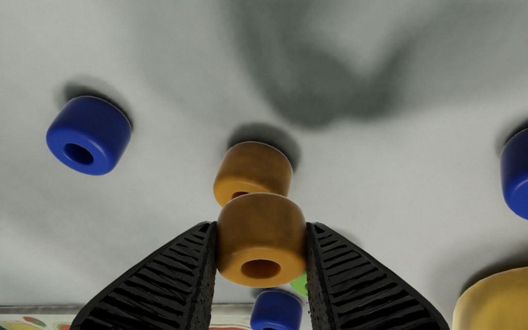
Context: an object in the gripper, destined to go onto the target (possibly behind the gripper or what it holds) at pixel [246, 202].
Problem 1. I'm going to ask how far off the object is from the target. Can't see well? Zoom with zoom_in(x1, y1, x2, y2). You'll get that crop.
zoom_in(140, 70, 390, 320)
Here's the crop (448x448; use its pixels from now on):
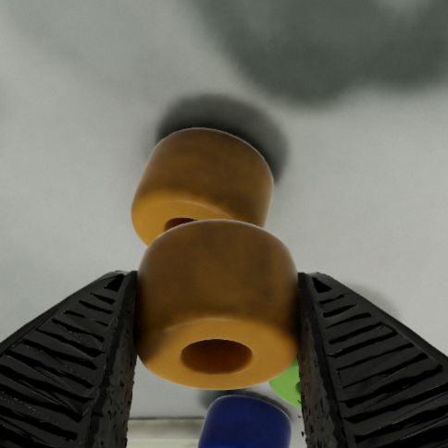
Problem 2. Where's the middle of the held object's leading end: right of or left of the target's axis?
Right
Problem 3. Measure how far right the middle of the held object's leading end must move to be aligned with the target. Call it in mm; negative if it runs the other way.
-6.1
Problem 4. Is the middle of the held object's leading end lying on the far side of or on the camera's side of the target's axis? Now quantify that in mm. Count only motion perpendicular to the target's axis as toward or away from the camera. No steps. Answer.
18.5 mm to the camera's side
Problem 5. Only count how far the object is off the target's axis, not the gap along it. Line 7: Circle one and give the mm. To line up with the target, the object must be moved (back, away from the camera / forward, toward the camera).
Back, away from the camera, 18.5 mm
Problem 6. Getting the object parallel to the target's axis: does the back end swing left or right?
Left
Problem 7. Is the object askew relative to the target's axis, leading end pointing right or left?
Left
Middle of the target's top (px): [191, 236]
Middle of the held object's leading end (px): [217, 259]
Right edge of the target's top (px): [252, 255]
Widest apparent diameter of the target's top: 127 px
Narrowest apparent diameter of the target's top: 71 px
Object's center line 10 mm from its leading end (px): [217, 308]
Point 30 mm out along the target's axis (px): [148, 366]
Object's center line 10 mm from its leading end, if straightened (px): [203, 307]
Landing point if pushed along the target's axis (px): [237, 193]
